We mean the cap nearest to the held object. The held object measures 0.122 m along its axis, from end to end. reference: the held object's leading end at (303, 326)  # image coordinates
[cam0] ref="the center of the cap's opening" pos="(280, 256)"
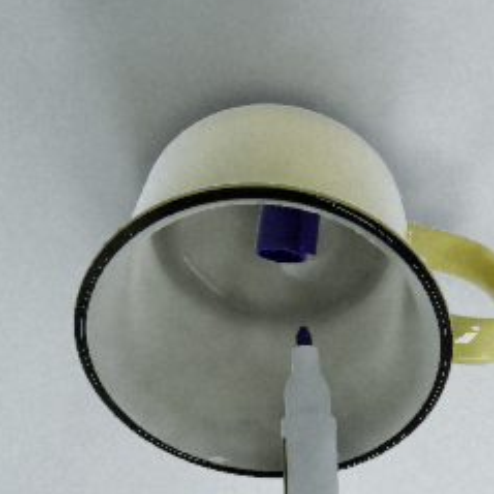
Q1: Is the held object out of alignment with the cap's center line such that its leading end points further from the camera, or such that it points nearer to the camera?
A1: further
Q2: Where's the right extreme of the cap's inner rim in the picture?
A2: (302, 259)
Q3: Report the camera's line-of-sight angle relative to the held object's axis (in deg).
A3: 65.8°
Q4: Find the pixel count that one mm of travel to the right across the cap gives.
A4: 3.4
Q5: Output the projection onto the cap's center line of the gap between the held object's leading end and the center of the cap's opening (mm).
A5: 21.9 mm
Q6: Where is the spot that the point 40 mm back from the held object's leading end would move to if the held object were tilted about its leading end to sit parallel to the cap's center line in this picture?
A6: (283, 461)
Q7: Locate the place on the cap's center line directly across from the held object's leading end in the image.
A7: (271, 324)
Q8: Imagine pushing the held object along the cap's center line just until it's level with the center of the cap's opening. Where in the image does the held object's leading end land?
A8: (312, 255)
